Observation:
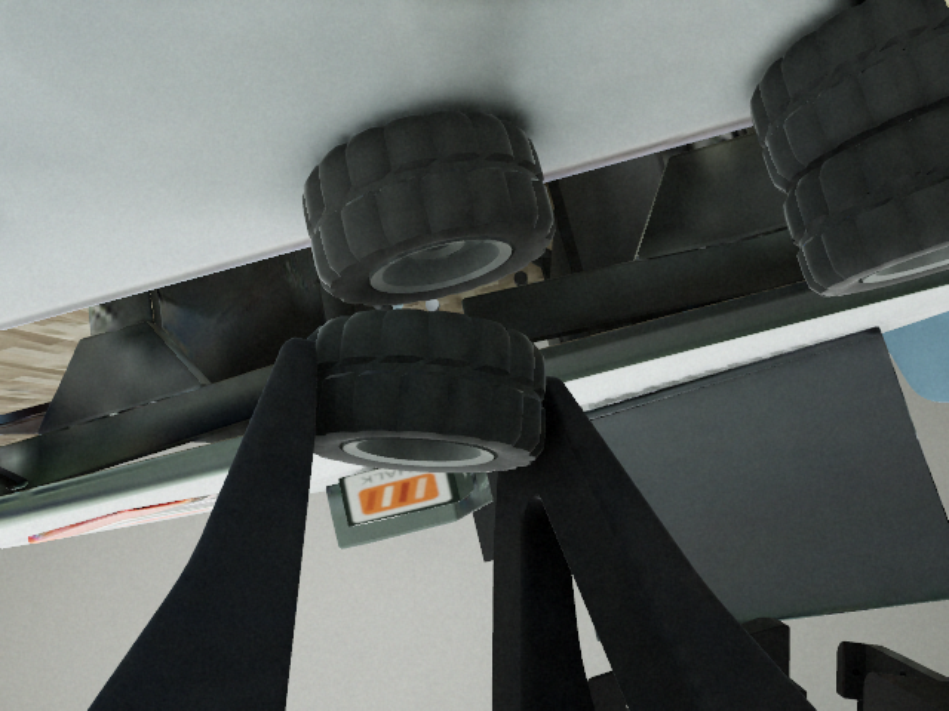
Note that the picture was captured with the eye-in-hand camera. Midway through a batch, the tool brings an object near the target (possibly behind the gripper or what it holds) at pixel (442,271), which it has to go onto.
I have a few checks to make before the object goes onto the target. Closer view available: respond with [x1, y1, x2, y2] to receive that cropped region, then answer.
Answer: [220, 50, 780, 610]
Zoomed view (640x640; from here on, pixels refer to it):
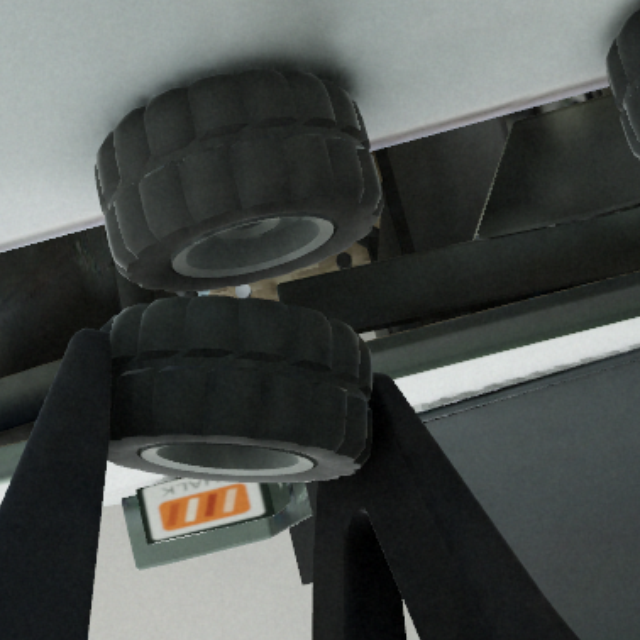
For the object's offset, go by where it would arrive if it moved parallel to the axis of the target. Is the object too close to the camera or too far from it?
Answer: Too far
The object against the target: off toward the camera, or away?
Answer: away
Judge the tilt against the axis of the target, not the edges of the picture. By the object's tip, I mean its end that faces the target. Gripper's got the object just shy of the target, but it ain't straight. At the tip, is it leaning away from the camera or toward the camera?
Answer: Away
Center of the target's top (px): (254, 252)
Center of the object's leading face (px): (236, 339)
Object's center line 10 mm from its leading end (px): (230, 428)
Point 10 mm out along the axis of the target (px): (276, 339)
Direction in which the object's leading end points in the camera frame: [0.05, -0.95, 0.31]
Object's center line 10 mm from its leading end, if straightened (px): (257, 427)
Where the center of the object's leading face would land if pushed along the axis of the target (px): (219, 268)
